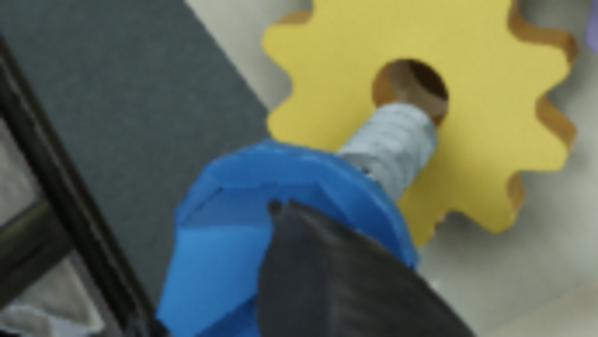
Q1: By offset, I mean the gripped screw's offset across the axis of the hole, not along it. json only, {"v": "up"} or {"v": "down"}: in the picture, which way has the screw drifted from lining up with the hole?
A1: {"v": "down"}

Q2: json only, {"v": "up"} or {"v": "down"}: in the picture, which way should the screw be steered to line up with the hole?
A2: {"v": "up"}

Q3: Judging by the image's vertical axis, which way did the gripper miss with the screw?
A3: Down
